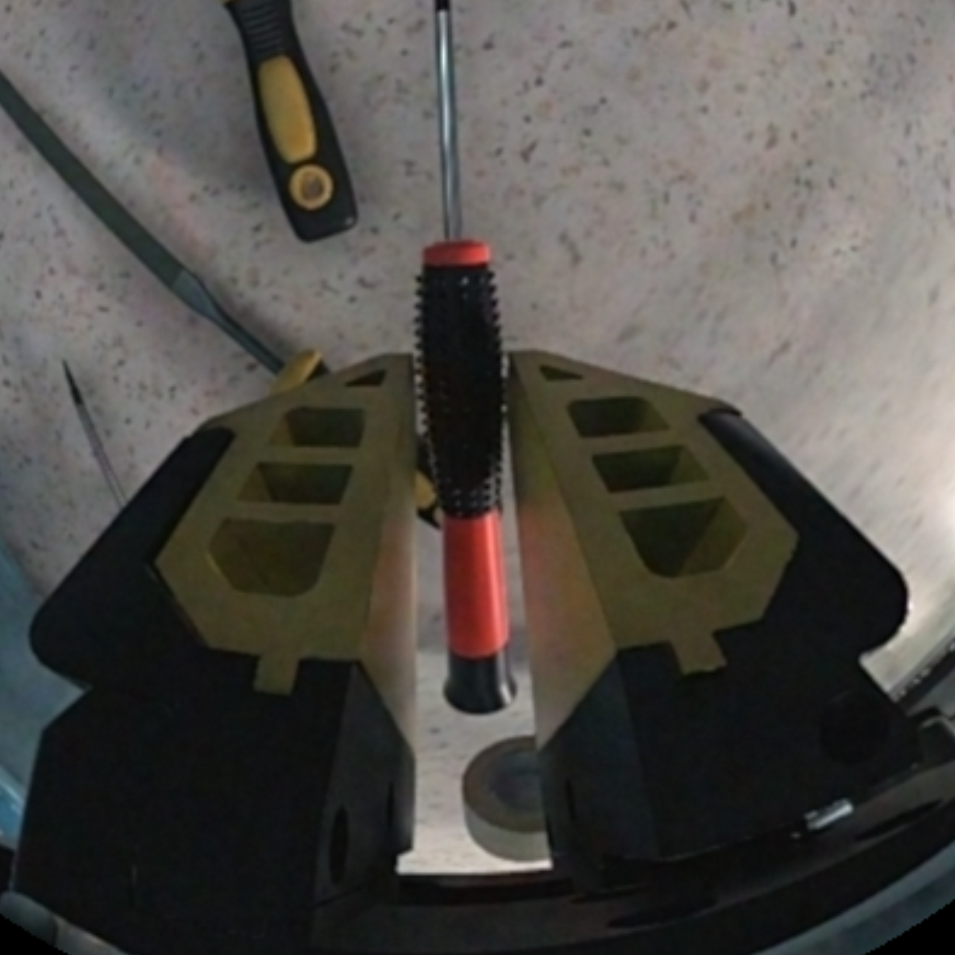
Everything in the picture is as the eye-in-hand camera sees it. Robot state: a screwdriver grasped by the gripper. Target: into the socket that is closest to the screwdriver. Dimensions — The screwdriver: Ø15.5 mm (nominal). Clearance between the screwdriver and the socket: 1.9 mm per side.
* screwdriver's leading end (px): (480, 694)
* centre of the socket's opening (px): (529, 781)
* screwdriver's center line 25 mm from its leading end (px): (474, 609)
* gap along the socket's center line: 32 mm
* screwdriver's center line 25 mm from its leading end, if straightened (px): (475, 615)
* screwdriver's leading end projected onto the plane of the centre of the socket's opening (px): (484, 767)
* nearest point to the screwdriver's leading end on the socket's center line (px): (532, 709)
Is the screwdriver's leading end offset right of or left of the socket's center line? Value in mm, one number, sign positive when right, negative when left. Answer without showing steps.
-10
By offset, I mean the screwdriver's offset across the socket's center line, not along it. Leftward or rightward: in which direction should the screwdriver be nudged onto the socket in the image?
Rightward
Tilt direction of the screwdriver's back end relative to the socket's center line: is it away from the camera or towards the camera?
away
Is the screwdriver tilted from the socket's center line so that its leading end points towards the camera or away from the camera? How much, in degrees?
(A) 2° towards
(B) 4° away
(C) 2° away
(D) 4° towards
D
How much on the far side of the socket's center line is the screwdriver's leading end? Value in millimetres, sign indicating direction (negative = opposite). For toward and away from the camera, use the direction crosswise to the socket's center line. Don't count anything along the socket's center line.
5
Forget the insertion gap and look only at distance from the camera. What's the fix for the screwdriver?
Move it toward the camera.
